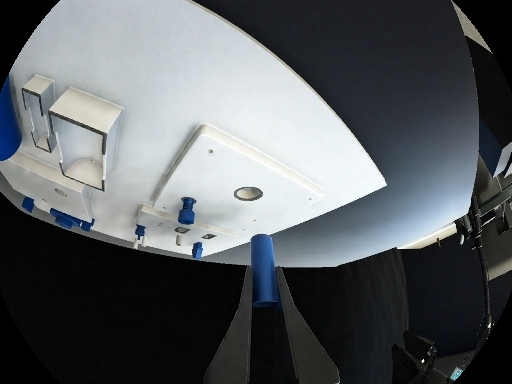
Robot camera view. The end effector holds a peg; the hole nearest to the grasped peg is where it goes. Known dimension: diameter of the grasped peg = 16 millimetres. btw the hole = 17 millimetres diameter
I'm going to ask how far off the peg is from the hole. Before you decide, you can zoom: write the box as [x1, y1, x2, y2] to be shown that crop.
[200, 140, 380, 320]
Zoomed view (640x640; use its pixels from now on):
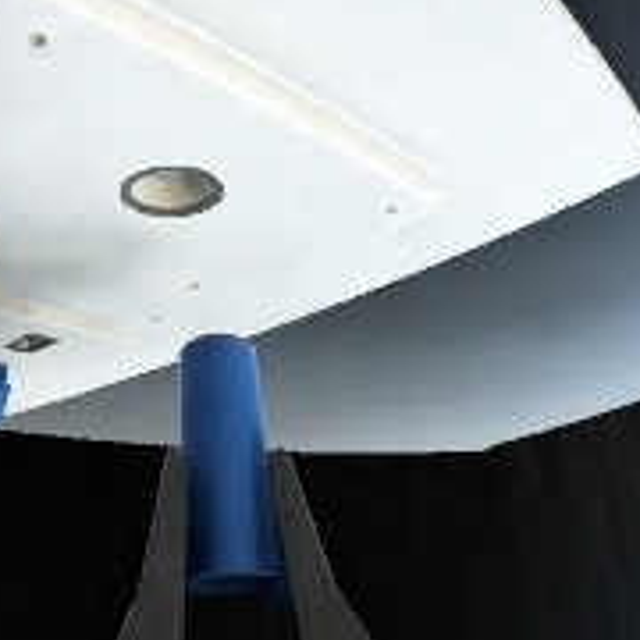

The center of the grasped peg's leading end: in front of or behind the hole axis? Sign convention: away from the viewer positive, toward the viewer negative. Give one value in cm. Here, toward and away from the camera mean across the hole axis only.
+1.38

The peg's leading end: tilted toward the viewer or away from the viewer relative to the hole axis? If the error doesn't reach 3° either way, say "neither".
away

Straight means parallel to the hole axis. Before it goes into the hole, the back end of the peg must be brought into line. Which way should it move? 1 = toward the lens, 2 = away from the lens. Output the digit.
2

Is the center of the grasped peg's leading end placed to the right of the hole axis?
yes
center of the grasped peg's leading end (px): [217, 353]
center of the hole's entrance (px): [171, 193]
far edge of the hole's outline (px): [172, 212]
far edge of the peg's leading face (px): [216, 374]
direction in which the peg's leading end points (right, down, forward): [-0.03, -0.66, 0.75]
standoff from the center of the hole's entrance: 3.08 cm
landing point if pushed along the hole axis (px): [211, 222]
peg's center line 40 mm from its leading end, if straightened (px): [224, 547]
